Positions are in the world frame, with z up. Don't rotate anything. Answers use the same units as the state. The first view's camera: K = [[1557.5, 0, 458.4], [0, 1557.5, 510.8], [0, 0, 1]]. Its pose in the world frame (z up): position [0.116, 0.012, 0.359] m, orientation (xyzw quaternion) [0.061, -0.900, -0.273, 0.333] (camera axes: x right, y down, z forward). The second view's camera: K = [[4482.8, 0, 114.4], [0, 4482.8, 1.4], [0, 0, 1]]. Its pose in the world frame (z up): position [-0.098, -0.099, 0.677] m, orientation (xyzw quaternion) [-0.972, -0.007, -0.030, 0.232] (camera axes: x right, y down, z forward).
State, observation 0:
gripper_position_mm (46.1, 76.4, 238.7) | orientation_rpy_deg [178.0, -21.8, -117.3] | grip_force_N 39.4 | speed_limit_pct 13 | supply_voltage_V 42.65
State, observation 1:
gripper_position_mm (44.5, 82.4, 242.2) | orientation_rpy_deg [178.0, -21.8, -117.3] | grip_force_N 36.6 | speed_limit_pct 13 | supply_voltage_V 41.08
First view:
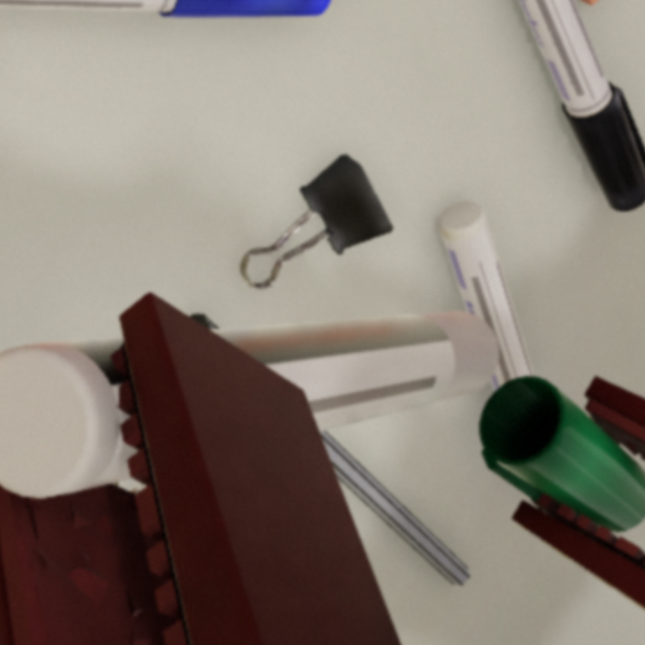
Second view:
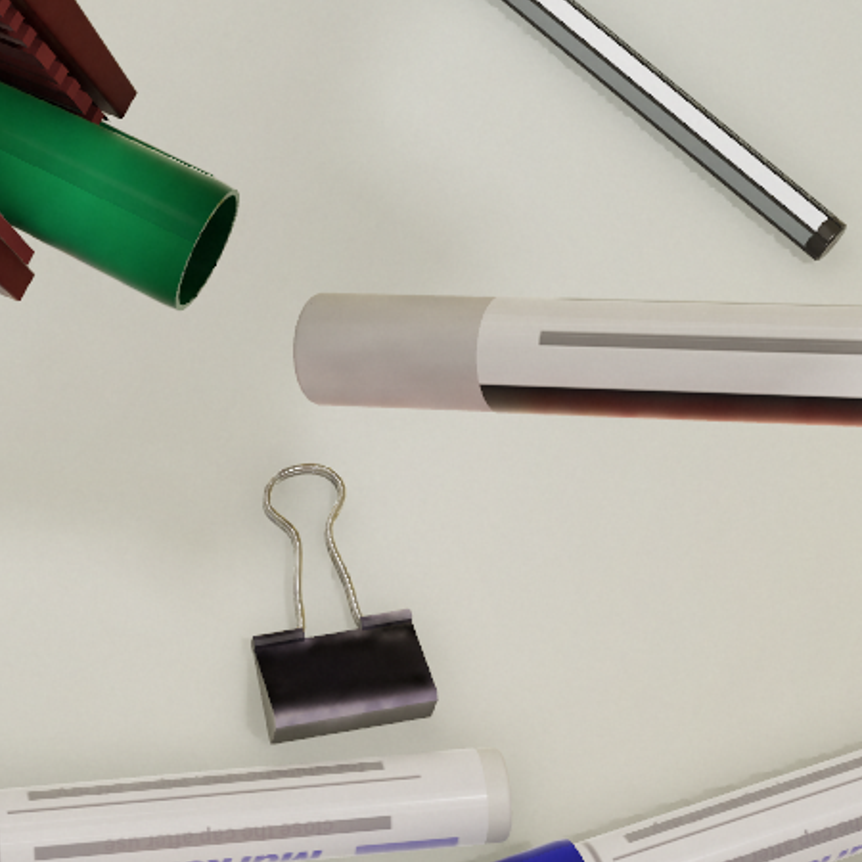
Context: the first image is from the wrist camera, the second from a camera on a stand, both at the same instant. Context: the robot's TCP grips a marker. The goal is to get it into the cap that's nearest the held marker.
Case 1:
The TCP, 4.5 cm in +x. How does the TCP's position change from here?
(45.0, 0.0, 0.0)

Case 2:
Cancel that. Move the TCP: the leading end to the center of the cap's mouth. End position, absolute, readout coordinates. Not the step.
(31.4, 92.5, 247.3)
